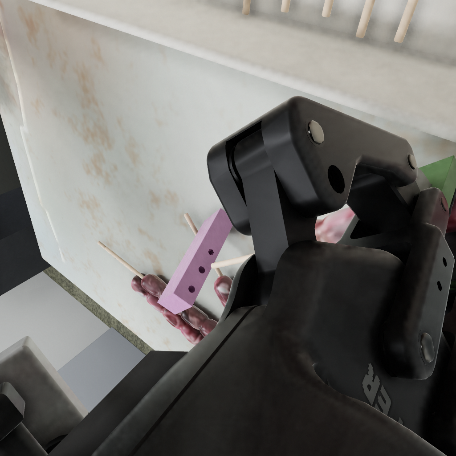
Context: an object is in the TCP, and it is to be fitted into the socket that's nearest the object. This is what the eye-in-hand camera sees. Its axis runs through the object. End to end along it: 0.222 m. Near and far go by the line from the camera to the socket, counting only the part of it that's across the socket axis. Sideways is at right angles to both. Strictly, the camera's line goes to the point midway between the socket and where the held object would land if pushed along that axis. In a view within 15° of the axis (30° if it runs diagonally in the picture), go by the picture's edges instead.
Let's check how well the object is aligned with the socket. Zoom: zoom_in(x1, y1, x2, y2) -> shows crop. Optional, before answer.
zoom_in(160, 200, 260, 300)
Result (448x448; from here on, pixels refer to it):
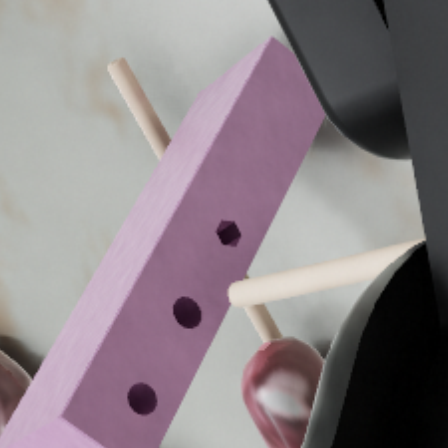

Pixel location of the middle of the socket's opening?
(187, 312)

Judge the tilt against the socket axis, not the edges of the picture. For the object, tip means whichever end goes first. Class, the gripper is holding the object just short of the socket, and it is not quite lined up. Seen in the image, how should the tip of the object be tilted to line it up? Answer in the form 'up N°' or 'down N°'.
down 10°

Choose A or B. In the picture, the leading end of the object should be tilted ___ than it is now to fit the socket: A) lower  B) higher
A

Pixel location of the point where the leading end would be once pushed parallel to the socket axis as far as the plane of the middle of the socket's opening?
(189, 322)

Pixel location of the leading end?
(236, 295)

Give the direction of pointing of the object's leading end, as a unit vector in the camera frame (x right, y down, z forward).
[-0.65, 0.23, 0.73]

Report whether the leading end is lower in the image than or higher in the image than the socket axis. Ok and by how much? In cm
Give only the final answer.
0.16 cm lower

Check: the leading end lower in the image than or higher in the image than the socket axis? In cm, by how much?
0.16 cm lower
